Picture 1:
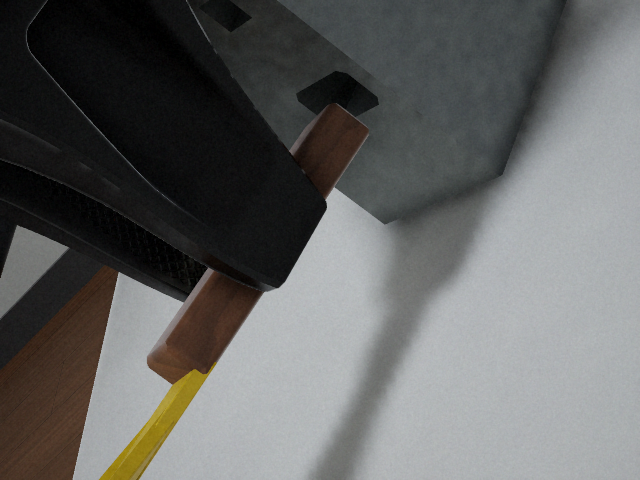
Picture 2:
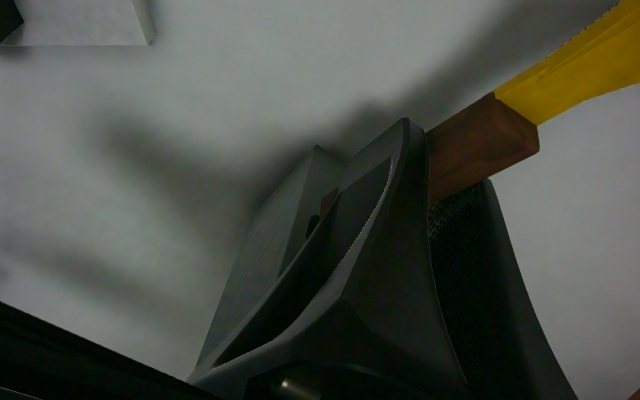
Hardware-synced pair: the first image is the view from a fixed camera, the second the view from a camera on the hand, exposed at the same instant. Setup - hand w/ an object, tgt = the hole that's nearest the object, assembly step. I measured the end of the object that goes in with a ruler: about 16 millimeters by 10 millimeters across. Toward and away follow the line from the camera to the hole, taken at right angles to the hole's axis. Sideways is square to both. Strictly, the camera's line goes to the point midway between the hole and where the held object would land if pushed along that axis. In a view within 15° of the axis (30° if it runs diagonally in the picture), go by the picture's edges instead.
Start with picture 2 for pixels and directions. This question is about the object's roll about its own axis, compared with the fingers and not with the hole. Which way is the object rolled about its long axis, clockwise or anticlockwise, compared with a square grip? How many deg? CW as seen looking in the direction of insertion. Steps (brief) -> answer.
Across its leading end, its midline runs from (337, 235) to (340, 205)
Square in the fingers, that would run from (335, 234) to (342, 206)
So it's rolled about 10° anticlockwise
=> Anticlockwise, 10 degrees
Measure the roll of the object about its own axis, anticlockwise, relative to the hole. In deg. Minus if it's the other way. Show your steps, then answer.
Across its leading end, its midline runs from (337, 235) to (340, 205)
Matched to the hole, that would run from (335, 233) to (342, 207)
So it's rolled about 12° anticlockwise
=> +12
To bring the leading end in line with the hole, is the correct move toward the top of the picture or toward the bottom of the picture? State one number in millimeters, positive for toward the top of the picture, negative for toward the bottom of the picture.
-3.1
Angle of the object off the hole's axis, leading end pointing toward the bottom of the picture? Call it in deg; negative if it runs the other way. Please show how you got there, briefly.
Leading end at (339, 220)
50 mm back along its center line: (474, 145)
If it were straight, that would be at (457, 113)
The difference has a component of 34.7 px toward the bottom of the picture
At about 4.36 px/mm, that's 34.7 / 4.36 = 8.0 mm
Its tail end leans asin(8.0 / 50) = 9° that way, so its leading end points toward the top of the picture
=> -9
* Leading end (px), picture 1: (340, 126)
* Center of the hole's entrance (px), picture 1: (337, 99)
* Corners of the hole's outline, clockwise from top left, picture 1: (291, 96), (340, 68), (383, 102), (333, 128)
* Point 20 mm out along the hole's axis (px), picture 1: (302, 176)
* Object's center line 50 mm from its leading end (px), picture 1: (207, 320)
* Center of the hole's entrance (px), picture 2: (332, 239)
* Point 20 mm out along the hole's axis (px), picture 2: (371, 205)
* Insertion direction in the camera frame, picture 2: [-0.53, 0.52, 0.67]
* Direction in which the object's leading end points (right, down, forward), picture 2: [-0.59, 0.37, 0.71]
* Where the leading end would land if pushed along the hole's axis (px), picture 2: (326, 231)
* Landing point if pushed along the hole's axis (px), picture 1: (351, 100)
